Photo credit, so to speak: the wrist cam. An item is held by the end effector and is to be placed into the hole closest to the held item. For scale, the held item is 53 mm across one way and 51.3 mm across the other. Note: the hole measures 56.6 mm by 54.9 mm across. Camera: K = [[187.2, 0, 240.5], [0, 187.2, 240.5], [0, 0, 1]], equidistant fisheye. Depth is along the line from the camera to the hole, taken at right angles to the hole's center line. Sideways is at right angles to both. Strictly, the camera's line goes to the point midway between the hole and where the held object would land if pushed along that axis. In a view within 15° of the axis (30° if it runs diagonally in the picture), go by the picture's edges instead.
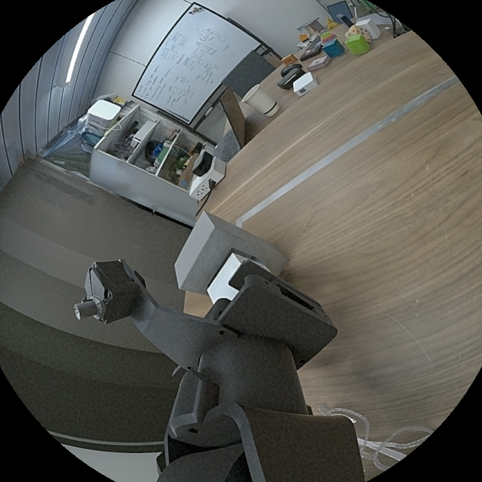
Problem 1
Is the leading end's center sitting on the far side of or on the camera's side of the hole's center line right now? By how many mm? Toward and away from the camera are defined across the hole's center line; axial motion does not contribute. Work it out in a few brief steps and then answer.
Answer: Leading end at [236, 277], hole at [237, 274]
Gap along the axis ≈ 7.9 mm
Pushed straight in, it lands at [234, 273]
Its miss has a component of 2.8 px towards the camera
Scale that way ≈ 0.61 px/mm
Offset = 2.8 / 0.61 = 4.6 mm
So: camera's side, 4.6 mm

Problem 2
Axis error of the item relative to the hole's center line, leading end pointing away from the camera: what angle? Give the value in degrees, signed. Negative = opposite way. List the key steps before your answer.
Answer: Leading end at [236, 277]
10 mm back along its center line: [240, 282]
If it were straight, that would be at [239, 282]
The difference has a component of 0.4 px away from the camera
At about 0.61 px/mm, that's 0.4 / 0.61 = 0.7 mm
Its back end leans asin(0.7 / 10) = 4° that way, so its leading end points towards the camera
So: -4

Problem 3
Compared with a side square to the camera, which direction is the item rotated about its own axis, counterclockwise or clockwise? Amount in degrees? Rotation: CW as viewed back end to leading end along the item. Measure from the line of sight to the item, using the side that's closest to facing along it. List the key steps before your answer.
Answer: Across its leading end, its midline runs from [224, 293] to [249, 258]
Square to the camera, that would run from [217, 289] to [255, 264]
So it's rolled about 30° counterclockwise
So: counterclockwise, 30°
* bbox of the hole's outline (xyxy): [206, 247, 266, 295]
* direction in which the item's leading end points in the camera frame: [-0.43, -0.49, 0.76]
